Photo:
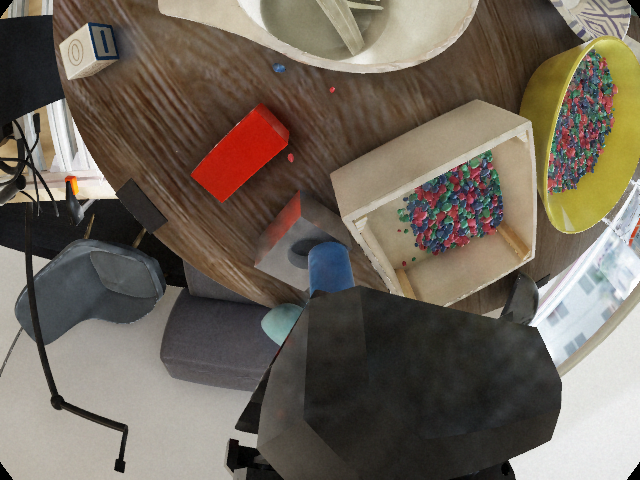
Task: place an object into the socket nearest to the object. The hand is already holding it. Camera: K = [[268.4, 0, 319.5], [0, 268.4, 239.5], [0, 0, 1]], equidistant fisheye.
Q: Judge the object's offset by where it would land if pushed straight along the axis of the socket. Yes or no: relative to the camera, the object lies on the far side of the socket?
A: Yes

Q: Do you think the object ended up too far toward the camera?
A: No

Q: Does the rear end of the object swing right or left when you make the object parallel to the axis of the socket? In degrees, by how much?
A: right, 1°

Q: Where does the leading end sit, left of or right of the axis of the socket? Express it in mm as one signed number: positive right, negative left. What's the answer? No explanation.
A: 14.0

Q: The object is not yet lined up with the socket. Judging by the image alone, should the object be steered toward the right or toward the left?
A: Toward the left

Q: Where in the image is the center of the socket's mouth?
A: (308, 254)

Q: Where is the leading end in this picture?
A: (328, 256)

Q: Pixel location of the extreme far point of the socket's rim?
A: (310, 269)

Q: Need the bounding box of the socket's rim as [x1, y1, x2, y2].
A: [287, 237, 329, 269]

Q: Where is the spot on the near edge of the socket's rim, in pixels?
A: (305, 237)

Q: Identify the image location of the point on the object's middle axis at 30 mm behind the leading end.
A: (332, 288)

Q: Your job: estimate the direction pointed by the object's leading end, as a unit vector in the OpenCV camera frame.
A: [-0.07, -0.66, 0.75]

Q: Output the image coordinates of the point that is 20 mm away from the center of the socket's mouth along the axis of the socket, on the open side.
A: (309, 273)

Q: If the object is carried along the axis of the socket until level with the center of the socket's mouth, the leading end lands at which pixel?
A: (328, 255)

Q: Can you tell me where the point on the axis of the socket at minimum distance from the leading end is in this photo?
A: (308, 255)
